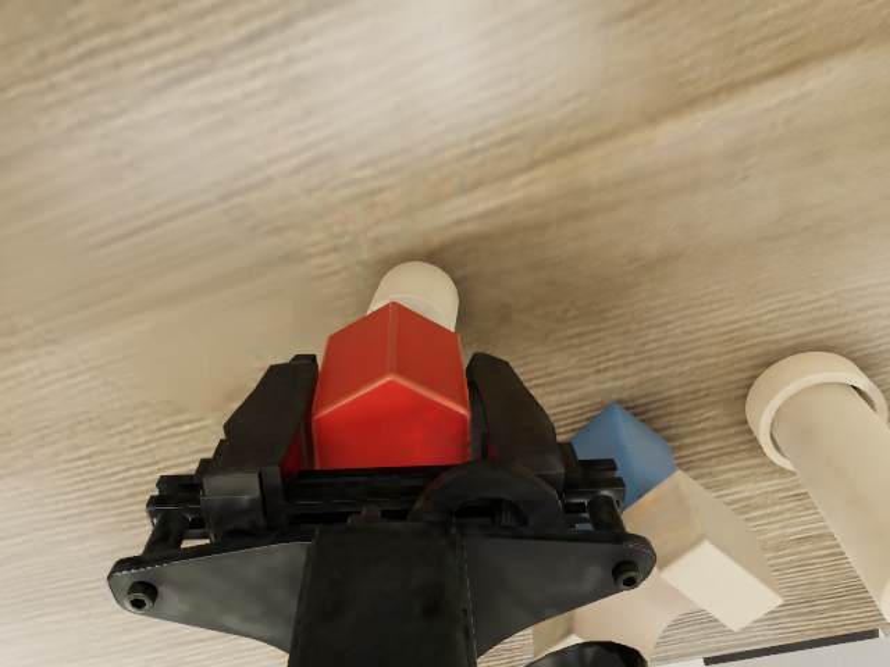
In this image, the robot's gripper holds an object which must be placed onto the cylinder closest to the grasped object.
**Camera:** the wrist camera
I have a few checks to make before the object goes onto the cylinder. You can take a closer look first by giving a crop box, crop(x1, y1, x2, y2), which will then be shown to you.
crop(290, 250, 550, 510)
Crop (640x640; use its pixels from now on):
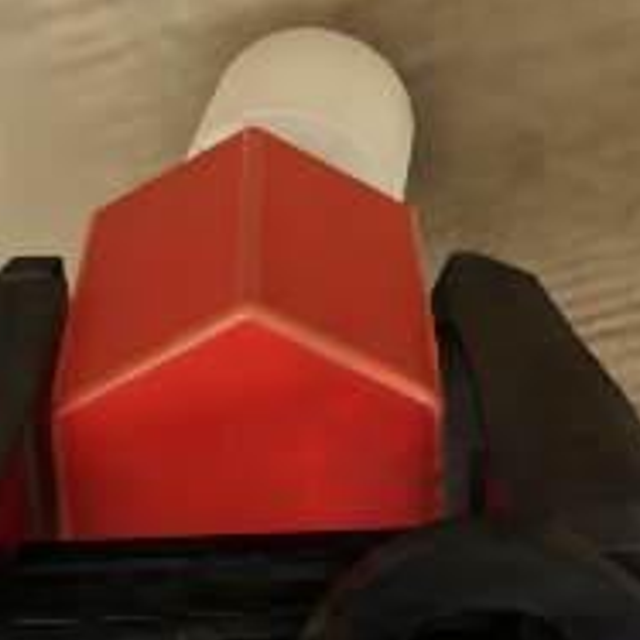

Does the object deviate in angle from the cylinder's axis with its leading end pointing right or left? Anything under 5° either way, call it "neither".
left

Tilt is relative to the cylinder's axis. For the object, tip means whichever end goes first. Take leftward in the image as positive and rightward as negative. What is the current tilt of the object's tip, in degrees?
8.2°

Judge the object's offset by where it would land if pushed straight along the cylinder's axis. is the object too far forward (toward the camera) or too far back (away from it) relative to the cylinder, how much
too far back, 4.2 mm

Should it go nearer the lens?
Yes
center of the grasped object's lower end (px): [256, 289]
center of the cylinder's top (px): [284, 216]
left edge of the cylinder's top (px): [173, 182]
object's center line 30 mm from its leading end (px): [253, 439]
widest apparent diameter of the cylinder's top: 229 px
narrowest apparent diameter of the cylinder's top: 200 px
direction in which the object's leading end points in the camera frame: [-0.06, -0.47, 0.88]
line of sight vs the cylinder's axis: 28.0°
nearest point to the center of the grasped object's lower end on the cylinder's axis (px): [271, 262]
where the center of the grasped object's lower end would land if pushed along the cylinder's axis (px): [270, 242]
